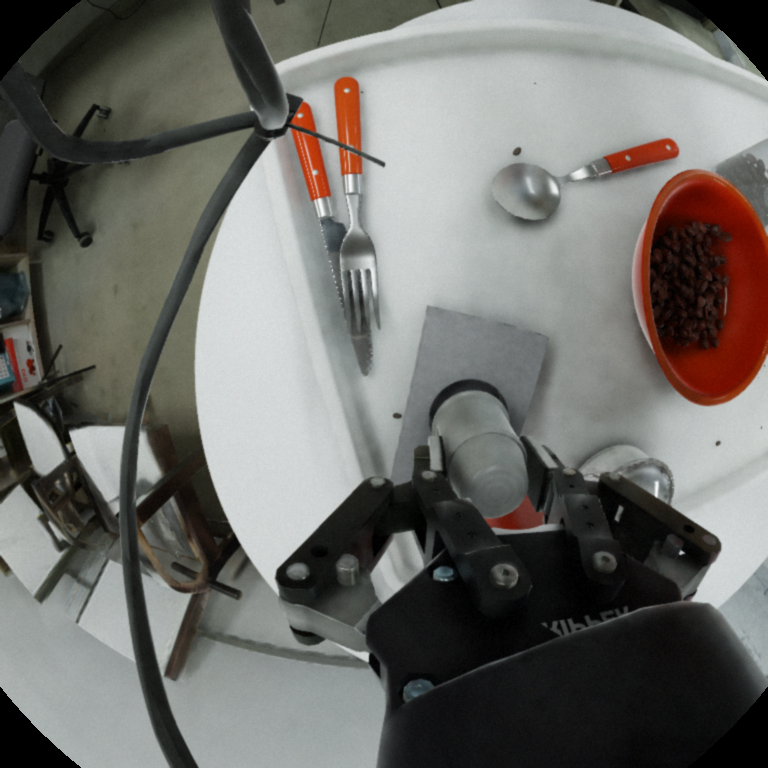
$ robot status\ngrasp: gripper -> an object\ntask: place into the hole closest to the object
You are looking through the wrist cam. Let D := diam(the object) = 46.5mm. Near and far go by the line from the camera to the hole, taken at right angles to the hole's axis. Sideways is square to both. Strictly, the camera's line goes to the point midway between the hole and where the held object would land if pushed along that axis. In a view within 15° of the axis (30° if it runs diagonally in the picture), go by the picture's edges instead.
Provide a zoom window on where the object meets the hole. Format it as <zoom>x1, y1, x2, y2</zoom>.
<zoom>390, 360, 560, 530</zoom>
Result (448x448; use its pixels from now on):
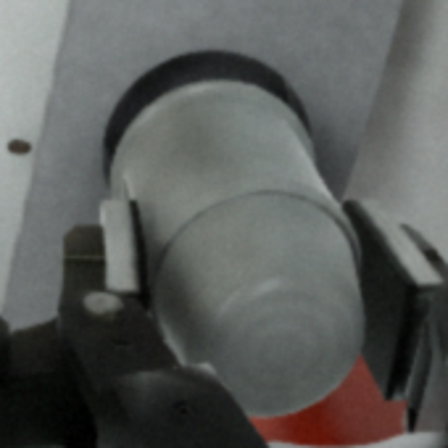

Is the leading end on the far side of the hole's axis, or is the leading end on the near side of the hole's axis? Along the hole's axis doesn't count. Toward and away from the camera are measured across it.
Far side

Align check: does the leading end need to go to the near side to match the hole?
Yes

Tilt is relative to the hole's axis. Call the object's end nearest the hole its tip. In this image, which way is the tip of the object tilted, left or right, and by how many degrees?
Left, 2 degrees

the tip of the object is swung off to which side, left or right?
left
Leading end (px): (213, 178)
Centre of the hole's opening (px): (208, 154)
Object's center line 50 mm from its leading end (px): (255, 286)
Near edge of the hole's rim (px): (175, 57)
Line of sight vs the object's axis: 24°
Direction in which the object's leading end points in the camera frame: [0.09, -0.25, 0.96]
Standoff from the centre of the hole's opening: 3.2 mm
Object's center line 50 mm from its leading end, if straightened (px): (248, 290)
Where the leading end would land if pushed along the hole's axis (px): (211, 172)
